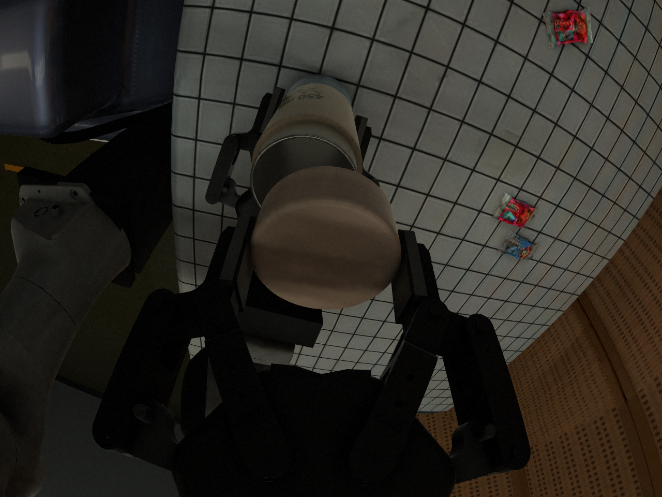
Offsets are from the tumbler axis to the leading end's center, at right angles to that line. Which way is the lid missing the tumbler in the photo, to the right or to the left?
It's missing it to the right.
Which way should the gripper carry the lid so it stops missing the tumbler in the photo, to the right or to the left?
It should carry it to the left.
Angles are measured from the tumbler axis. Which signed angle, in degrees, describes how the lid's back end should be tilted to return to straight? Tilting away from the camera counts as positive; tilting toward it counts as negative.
-2°
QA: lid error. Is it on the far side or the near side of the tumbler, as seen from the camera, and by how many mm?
Far side, 8.1 mm
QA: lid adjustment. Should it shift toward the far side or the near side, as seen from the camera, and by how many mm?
Near side, 8.1 mm
